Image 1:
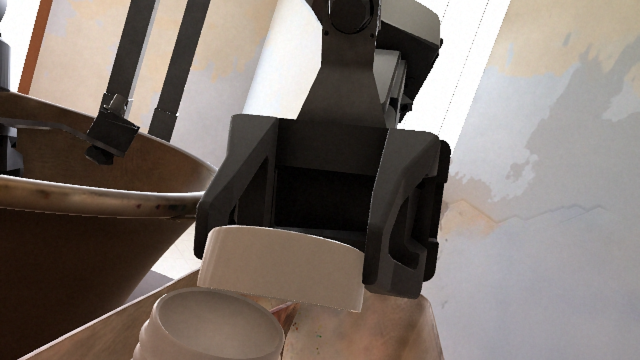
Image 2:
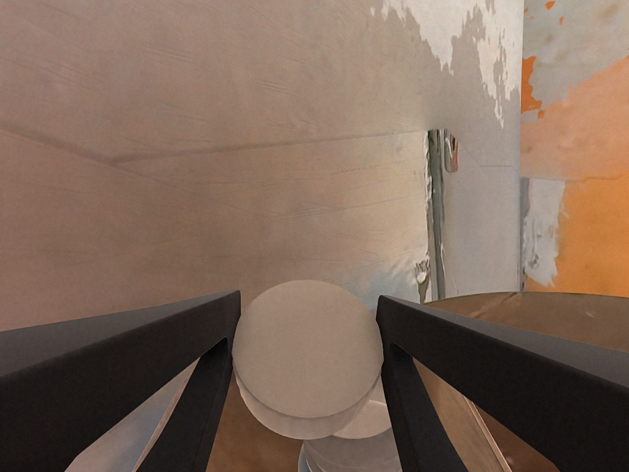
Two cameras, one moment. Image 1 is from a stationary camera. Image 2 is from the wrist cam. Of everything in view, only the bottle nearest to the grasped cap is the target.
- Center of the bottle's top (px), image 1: (222, 318)
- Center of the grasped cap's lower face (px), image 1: (279, 299)
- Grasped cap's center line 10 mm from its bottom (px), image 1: (286, 259)
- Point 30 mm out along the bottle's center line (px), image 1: (257, 211)
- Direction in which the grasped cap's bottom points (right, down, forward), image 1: [-0.15, 0.94, -0.31]
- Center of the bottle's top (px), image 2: (354, 386)
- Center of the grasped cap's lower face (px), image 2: (306, 360)
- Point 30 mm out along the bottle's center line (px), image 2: (339, 300)
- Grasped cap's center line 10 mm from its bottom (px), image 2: (308, 342)
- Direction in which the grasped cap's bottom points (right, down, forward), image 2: [-0.06, 0.77, 0.64]
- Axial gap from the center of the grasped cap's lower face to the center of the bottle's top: 11.2 mm
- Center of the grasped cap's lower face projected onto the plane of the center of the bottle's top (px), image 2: (313, 389)
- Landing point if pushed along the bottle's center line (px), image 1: (265, 339)

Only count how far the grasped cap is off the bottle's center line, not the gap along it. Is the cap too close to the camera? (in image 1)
Yes.

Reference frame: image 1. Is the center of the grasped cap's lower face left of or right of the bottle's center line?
Right

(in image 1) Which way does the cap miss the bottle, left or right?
right

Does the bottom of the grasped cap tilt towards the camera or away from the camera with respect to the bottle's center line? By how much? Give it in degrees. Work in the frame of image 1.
25° towards

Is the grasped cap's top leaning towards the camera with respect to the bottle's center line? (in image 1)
No

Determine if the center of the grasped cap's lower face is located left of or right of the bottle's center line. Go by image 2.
Left

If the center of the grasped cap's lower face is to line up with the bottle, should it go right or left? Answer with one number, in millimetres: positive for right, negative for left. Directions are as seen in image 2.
12.6

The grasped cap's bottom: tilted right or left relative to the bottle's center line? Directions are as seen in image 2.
Left

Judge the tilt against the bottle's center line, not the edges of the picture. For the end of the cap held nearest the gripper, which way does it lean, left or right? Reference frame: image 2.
right
